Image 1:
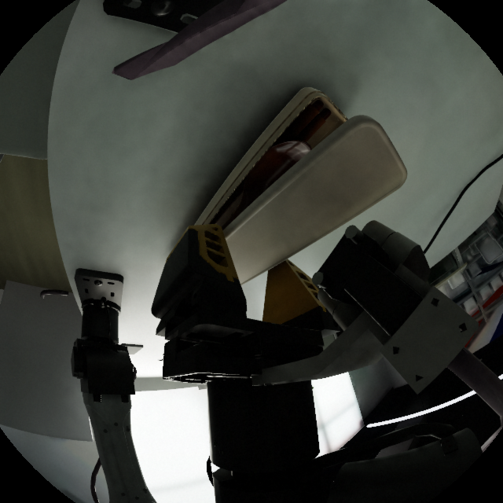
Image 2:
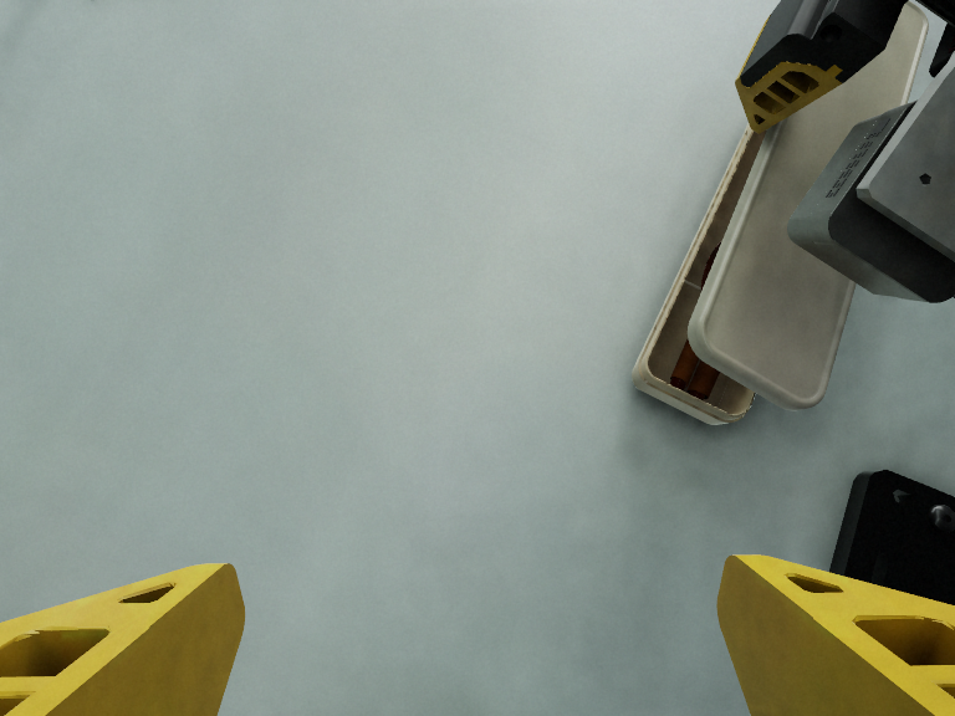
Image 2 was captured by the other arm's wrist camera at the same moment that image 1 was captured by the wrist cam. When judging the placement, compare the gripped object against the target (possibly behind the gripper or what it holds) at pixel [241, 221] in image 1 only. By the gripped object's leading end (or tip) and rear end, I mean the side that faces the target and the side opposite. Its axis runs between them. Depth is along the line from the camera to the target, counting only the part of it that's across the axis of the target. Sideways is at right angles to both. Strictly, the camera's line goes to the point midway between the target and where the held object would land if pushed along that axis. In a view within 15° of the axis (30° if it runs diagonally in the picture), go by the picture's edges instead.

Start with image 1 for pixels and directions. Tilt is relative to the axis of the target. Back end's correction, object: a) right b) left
a
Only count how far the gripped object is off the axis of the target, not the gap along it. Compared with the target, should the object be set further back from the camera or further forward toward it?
Further back
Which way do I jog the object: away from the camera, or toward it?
away
